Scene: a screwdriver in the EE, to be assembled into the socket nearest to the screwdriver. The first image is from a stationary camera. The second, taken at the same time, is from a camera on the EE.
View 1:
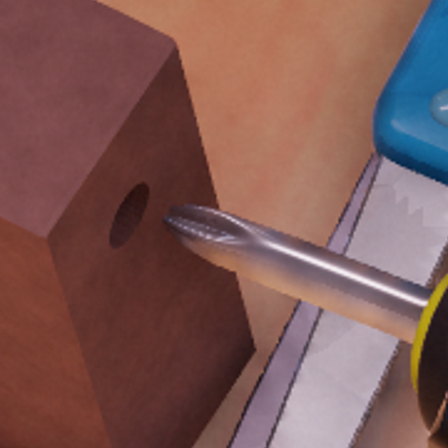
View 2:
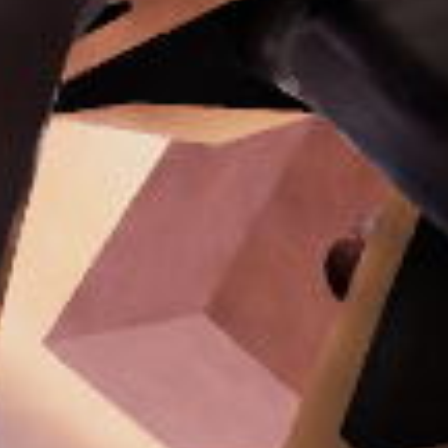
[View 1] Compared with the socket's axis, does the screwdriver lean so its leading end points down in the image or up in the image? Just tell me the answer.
Down

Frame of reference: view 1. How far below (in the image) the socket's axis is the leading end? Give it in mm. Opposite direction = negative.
-1.8

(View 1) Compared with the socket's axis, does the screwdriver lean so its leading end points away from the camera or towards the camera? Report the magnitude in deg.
9° away

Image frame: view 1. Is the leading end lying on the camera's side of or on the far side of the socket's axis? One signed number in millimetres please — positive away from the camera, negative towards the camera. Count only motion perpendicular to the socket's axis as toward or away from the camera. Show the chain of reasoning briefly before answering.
View 1: leading end at (169, 217), socket at (129, 215)
View 2: leading end at (360, 229), socket at (351, 272)
Let g be the gap along the axis, d the offset away from view 1's camera, and s the offset downward in view 1
s ≈ -1.8 mm
In view 1 it looks 4.0 mm out along the axis: 0.94 g + 0.34 d = 4.0
In view 2 it looks -4.6 mm across the axis (down is positive): -0.89 d + 0.46 s = -4.6
Solving: g = 2.7 mm, d = 4.2 mm
Answer: +4.2

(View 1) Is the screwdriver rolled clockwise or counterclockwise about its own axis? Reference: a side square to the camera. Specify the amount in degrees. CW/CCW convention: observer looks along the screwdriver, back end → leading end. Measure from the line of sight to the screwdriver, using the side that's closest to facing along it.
22° clockwise
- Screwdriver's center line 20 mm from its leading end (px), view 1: (321, 278)
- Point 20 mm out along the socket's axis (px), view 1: (286, 294)
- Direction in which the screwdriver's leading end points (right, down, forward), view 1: [-0.80, -0.33, 0.51]
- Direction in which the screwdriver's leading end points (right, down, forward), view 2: [-0.65, 0.10, 0.75]
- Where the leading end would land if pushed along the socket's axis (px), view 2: (345, 232)
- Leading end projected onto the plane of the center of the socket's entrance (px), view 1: (148, 207)

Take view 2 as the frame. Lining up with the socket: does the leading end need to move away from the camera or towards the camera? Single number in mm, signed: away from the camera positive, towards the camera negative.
-0.5
